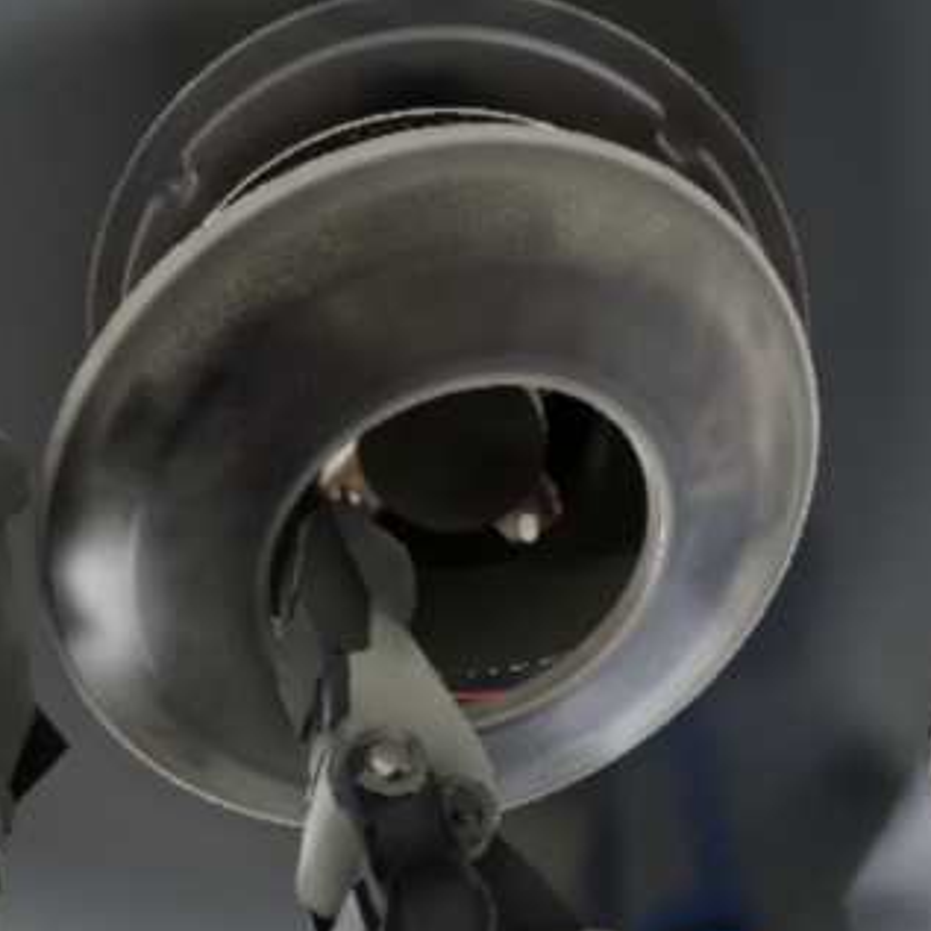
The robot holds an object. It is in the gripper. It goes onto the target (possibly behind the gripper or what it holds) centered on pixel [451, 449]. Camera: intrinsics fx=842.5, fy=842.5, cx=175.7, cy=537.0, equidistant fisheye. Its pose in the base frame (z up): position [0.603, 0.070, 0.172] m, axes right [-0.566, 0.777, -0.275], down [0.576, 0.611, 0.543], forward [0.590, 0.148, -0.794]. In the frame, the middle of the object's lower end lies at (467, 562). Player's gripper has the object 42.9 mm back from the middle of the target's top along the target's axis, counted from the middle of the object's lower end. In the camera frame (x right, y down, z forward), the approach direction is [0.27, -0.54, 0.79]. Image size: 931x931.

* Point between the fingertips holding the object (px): (160, 536)
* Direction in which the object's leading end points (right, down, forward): [-0.02, -0.56, 0.83]
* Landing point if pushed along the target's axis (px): (464, 443)
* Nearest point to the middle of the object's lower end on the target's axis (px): (450, 569)
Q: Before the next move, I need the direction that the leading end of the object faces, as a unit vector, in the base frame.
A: [0.17, -0.23, -0.96]
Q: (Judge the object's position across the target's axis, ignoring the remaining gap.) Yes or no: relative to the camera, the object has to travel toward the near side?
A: No
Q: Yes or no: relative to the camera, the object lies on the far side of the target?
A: No
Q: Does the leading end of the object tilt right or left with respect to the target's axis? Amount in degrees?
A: Left, 17 degrees
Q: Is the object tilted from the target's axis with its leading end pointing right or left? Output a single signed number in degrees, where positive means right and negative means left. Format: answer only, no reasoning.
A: -17
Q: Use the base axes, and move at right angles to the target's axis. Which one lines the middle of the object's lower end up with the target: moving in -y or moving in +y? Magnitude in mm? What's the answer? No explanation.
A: -y, 1 mm
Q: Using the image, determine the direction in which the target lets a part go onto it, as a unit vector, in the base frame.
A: [0.00, 0.00, -1.00]
